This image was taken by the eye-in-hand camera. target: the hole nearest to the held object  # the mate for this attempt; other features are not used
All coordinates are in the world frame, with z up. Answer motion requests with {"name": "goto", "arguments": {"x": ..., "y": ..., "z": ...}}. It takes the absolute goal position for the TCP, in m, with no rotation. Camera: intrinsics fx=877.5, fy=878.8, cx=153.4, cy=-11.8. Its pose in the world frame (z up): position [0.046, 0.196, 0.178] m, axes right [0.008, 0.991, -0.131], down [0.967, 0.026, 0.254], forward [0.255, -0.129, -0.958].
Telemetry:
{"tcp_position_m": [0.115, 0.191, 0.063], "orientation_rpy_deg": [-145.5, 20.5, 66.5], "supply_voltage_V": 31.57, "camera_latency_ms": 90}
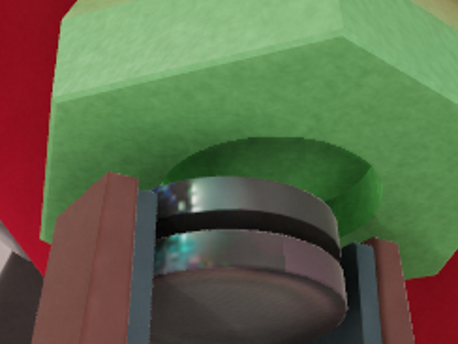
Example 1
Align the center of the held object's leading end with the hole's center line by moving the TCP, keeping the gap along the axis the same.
{"name": "goto", "arguments": {"x": 0.120, "y": 0.198, "z": 0.059}}
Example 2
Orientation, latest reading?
[-145.5, 20.5, 66.5]
